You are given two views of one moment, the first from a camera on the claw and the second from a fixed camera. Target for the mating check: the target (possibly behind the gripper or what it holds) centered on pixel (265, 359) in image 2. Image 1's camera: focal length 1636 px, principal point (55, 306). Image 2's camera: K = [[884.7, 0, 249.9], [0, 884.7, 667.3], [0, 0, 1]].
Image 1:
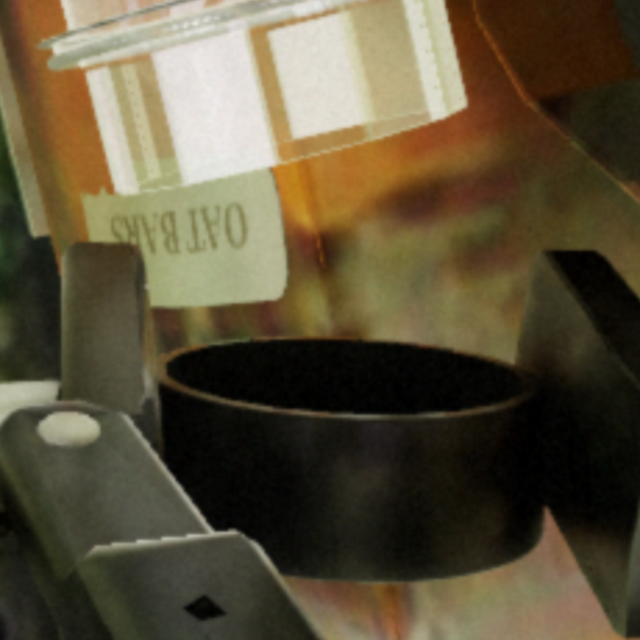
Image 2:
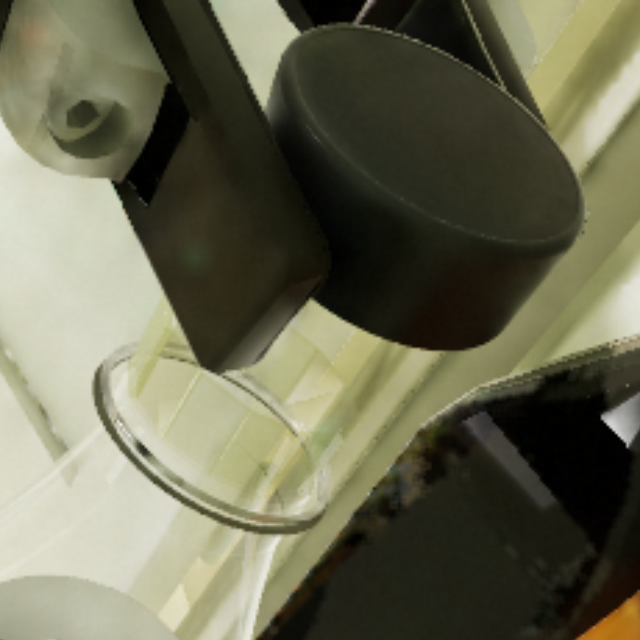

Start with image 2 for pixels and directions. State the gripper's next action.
Tilt the gripped part's tail end 4.3° to the right and 13.3° further from the camera, pivoting on its leading end. Move the gripped part 4.8 mm to the left and 1.7 mm further from the camera. Then guide it straight on.
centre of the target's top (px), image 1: (287, 152)
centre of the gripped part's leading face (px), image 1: (342, 370)
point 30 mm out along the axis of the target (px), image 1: (356, 458)
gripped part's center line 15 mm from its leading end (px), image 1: (338, 516)
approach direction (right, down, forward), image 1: [-0.24, -0.97, -0.11]
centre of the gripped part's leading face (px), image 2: (381, 244)
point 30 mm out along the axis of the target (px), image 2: (387, 160)
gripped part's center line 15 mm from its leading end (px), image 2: (443, 131)
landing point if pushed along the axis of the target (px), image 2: (290, 382)
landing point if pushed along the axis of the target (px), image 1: (292, 148)
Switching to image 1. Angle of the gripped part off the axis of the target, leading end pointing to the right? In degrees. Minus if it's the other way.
+13.9
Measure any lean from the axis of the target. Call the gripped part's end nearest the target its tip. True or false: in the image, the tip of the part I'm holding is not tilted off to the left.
True
